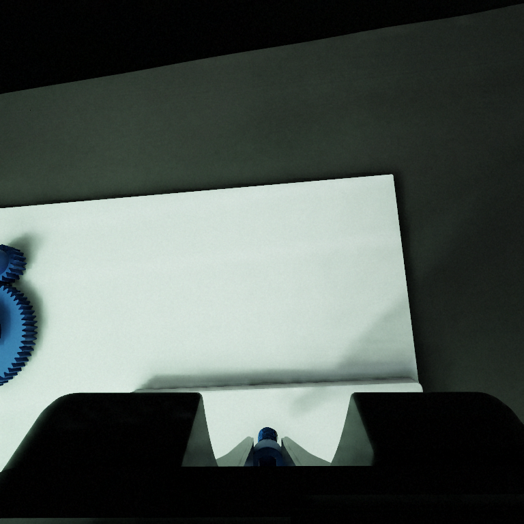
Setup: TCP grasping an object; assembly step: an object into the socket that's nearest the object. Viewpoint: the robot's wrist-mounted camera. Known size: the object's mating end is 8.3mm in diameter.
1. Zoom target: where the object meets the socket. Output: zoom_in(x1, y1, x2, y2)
zoom_in(230, 380, 330, 480)
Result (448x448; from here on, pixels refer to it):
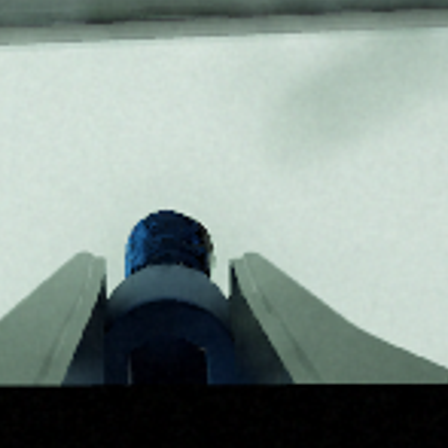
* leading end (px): (166,250)
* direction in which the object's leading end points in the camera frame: [0.02, 0.09, 1.00]
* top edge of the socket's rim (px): (173,212)
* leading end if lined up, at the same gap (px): (161,300)
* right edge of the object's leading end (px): (208,249)
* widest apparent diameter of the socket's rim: 89 px
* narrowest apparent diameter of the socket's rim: 82 px
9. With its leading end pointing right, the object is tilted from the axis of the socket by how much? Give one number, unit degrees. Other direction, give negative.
-4
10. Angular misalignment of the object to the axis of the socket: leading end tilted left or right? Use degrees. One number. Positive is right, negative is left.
-4
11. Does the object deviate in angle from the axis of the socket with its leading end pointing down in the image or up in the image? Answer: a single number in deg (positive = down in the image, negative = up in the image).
-5
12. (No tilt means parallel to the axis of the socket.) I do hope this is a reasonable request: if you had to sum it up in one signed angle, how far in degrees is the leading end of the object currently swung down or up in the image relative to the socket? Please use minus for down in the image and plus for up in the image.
+5°
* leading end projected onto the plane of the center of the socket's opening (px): (178,211)
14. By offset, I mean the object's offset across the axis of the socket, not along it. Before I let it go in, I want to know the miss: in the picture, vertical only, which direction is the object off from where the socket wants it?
Up
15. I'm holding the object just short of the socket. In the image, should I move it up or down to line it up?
down
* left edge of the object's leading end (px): (125,250)
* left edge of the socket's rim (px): (132,255)
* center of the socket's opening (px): (173,256)
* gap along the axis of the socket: 15.6 mm
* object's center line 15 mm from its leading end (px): (166,311)
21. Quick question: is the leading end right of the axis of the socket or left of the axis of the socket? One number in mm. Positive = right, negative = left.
0.5
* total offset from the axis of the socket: 4.7 mm
